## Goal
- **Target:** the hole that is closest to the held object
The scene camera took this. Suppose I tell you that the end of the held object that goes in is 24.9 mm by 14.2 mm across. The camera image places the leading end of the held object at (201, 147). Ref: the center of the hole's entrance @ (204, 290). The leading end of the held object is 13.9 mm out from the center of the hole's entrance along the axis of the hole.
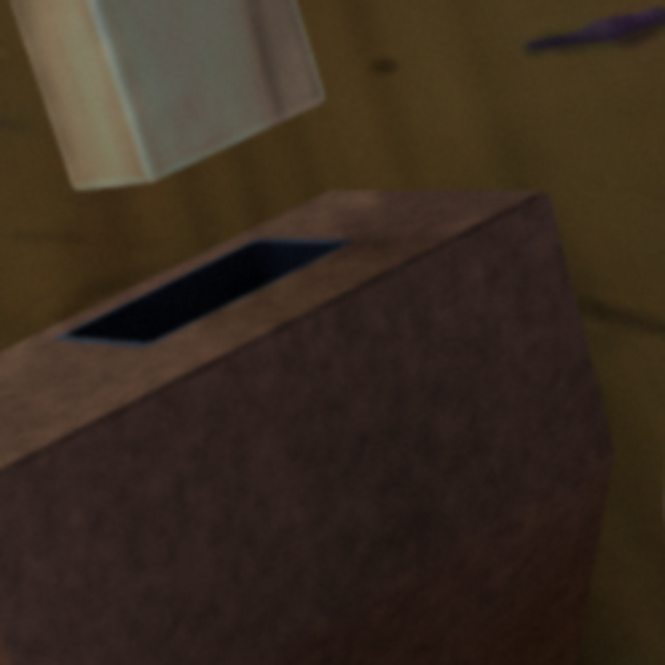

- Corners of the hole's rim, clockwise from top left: (63, 335), (254, 241), (345, 244), (149, 342)
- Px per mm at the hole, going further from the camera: 2.3
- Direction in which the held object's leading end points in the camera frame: [0.32, 0.91, 0.27]
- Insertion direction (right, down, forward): [0.30, 0.90, 0.31]
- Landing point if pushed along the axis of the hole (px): (238, 272)
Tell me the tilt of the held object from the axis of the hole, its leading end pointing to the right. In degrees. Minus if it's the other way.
1.1
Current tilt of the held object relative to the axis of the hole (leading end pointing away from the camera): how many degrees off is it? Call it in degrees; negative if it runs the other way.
-2.5
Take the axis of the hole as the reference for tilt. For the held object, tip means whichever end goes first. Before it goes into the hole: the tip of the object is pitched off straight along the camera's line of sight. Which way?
Toward the lens
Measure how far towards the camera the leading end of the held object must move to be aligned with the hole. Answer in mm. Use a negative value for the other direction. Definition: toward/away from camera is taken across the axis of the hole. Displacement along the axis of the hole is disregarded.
3.0
